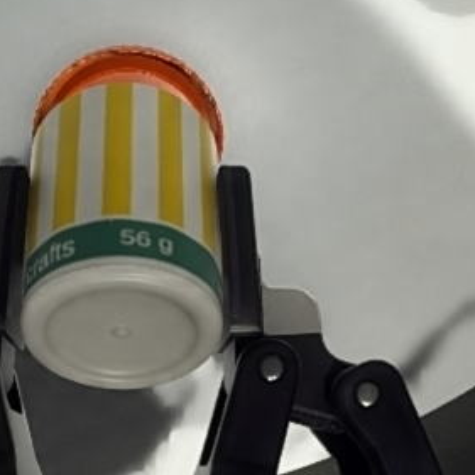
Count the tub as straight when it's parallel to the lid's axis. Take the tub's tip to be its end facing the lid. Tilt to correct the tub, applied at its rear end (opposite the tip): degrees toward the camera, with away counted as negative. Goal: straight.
13.4°
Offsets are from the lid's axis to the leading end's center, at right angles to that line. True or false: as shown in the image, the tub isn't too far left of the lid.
False
